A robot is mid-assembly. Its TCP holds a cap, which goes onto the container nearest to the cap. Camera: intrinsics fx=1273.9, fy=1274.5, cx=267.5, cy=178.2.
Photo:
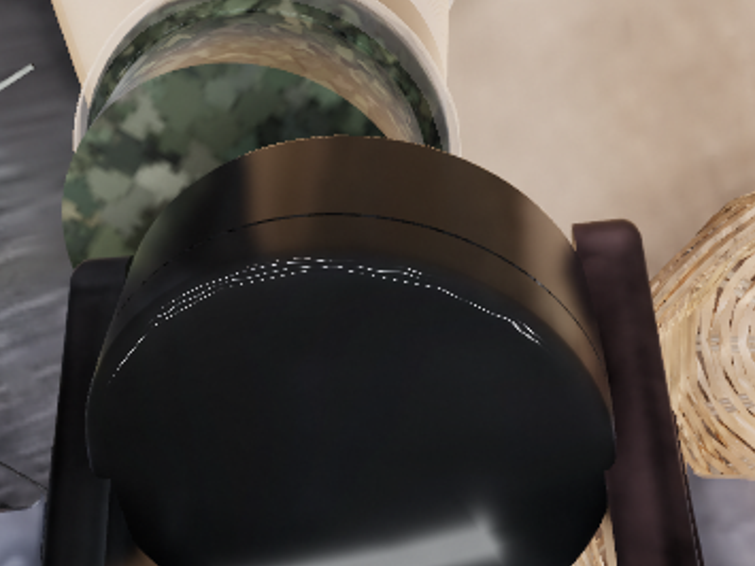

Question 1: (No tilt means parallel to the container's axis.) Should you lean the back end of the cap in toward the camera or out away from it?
toward
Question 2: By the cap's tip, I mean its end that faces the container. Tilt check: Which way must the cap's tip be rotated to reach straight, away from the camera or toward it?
The tip must be rotated 7° away from the camera.
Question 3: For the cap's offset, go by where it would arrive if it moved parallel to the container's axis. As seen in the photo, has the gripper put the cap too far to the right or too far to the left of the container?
It has put it too far to the right.
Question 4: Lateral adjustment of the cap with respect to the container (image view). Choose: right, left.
Left
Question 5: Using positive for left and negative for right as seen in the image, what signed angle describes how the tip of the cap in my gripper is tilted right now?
2°
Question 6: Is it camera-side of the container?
No.
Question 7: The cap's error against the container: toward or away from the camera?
Away
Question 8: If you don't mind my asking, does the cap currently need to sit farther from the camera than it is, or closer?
closer
